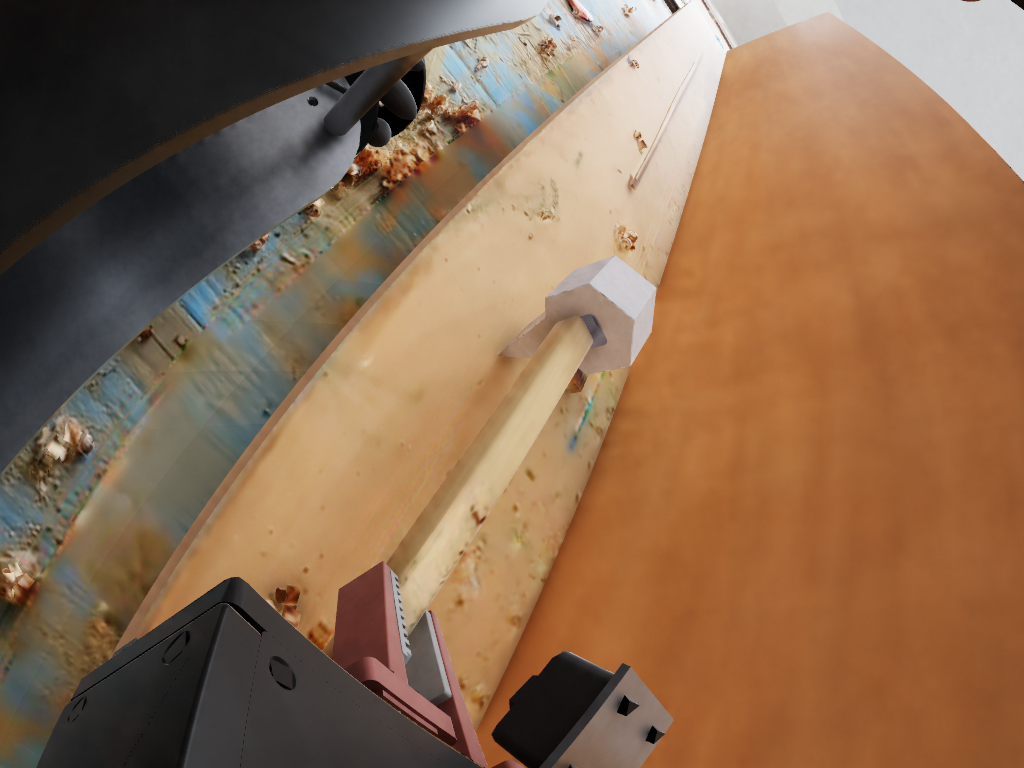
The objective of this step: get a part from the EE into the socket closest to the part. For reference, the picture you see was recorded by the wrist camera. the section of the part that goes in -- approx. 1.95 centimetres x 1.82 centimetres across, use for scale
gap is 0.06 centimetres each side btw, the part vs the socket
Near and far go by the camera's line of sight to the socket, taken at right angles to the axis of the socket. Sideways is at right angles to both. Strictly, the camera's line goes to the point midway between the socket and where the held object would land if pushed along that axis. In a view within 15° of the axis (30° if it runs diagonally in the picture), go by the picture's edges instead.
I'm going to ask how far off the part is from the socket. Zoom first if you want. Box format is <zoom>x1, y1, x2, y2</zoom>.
<zoom>480, 270, 620, 410</zoom>
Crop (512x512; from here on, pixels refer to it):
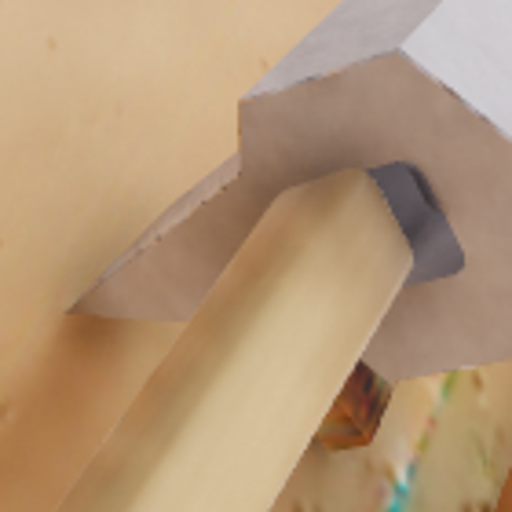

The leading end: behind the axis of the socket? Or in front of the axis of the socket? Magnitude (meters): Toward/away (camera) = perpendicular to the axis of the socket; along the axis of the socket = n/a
Behind, 0.0034 m
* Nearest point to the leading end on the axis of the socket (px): x=388, y=233
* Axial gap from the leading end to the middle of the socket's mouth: 0.0018 m
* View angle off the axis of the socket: 39.6°
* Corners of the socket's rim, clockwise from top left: x=314, y=184, x=415, y=156, x=473, y=271, x=372, y=294
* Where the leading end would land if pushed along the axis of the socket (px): x=354, y=217

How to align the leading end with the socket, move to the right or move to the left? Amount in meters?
Right, 0.0057 m

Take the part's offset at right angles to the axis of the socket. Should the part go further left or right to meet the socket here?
right
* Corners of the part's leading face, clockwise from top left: x=280, y=189, x=368, y=159, x=420, y=256, x=332, y=283
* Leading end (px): x=350, y=222
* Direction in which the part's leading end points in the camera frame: [0.41, -0.57, 0.71]
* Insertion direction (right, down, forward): [0.51, -0.57, 0.65]

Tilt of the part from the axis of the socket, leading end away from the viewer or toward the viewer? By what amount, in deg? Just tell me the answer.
Away, 5.3°

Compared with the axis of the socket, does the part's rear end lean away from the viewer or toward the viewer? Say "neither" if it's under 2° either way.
Toward
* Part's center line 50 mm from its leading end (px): x=234, y=402

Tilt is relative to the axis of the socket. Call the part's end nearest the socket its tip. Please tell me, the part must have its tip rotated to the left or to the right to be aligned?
To the right.

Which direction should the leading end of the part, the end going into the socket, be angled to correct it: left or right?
right
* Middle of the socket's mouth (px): x=393, y=227
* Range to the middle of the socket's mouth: 28.5 cm
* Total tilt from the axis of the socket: 6.8°
